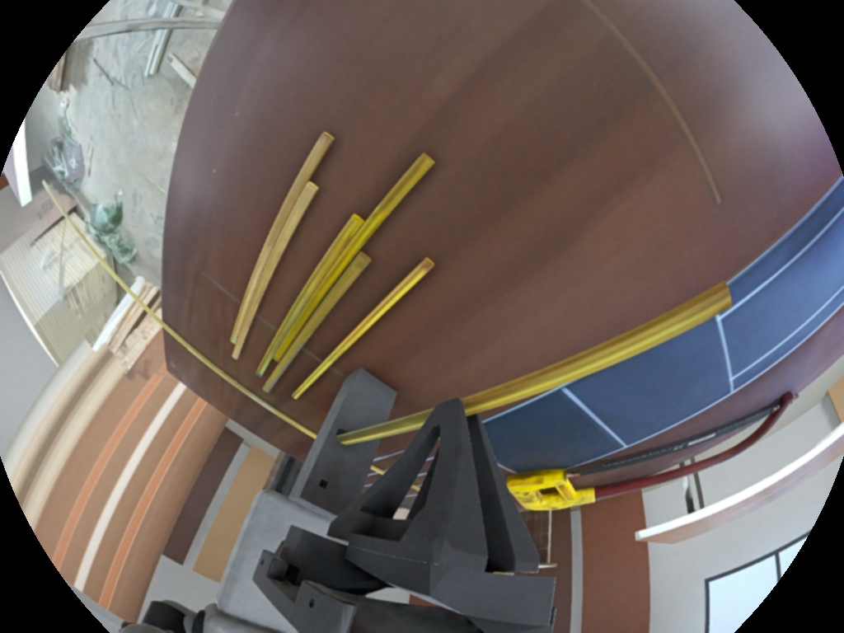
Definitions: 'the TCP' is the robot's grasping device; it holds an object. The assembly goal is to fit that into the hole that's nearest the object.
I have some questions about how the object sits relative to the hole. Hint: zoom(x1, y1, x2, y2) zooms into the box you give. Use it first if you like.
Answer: zoom(300, 390, 400, 490)
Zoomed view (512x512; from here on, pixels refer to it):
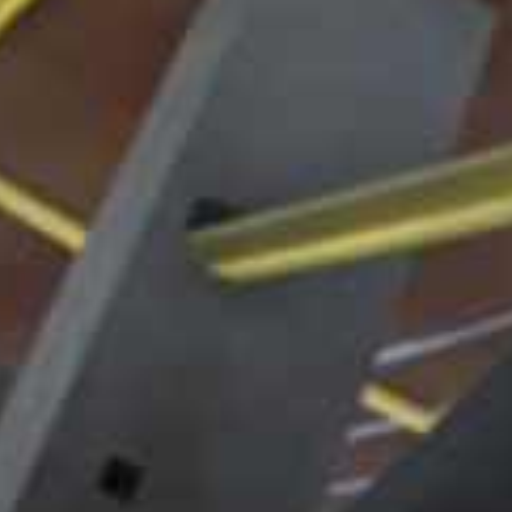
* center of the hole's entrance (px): [227, 230]
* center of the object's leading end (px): [216, 256]
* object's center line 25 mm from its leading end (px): [298, 238]
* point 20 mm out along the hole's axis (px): [288, 200]
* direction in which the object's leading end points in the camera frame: [-0.65, 0.42, 0.63]
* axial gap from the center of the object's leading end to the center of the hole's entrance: 1.6 mm
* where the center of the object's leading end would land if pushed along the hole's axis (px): [211, 258]
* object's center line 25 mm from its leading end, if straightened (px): [293, 220]

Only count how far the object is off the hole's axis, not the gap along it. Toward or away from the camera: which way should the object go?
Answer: Away from the camera

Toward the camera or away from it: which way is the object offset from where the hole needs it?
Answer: Toward

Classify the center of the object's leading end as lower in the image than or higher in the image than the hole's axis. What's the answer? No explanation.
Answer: lower

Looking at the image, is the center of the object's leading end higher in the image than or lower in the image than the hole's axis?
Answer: lower

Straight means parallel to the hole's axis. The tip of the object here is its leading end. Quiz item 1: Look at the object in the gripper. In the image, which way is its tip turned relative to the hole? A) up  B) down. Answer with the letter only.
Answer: A

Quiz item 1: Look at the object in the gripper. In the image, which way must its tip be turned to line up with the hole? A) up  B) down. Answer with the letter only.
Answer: B
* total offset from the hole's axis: 5.6 mm
